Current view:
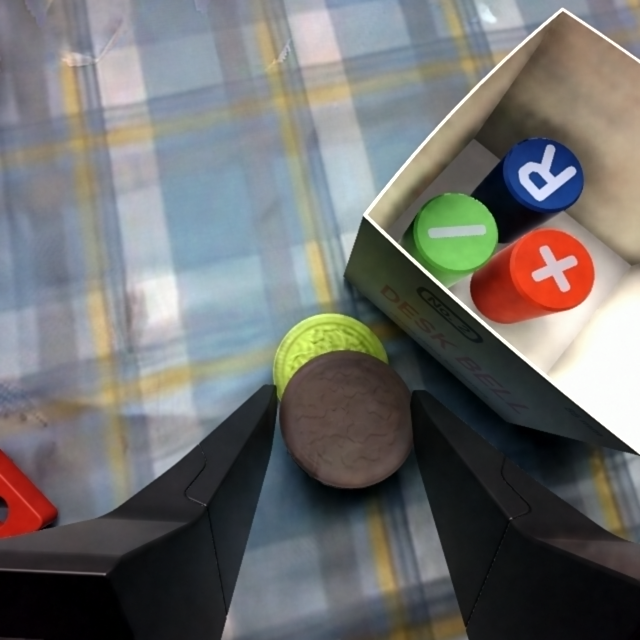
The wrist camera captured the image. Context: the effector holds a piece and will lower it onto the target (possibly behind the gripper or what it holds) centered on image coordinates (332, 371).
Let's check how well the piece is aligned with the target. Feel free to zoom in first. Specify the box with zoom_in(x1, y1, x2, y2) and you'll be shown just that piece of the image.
zoom_in(120, 240, 490, 610)
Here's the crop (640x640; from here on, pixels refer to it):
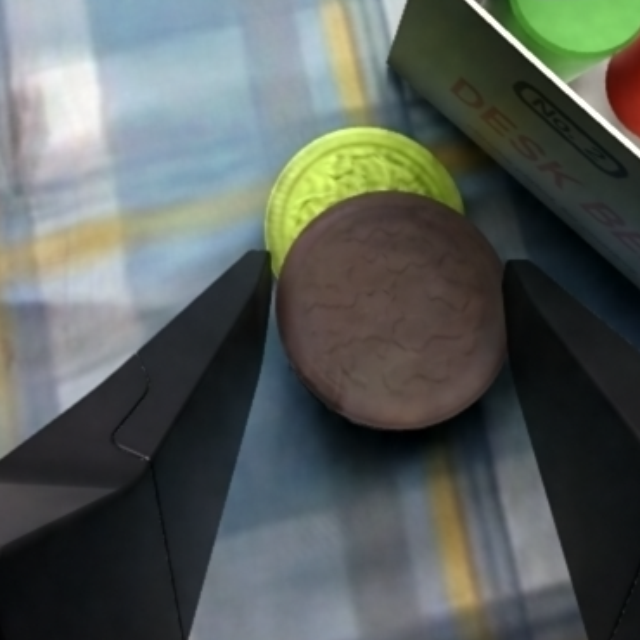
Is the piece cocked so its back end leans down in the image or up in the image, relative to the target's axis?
up
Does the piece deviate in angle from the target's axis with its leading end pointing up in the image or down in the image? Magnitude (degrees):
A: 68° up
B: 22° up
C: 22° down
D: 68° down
C
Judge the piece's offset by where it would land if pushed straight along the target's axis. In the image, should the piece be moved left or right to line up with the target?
Left
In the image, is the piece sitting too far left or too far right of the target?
Right
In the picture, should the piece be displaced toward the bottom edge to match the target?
No
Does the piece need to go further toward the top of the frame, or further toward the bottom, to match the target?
Further toward the top
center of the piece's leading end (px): [391, 305]
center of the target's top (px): [367, 227]
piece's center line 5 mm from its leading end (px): [393, 298]
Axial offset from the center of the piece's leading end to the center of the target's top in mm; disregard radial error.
Can't tell exactly from nearly end-on: roughly 6 to 20 mm. A side view would settle it.
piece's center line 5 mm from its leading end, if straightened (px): [394, 309]
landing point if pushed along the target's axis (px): [386, 299]
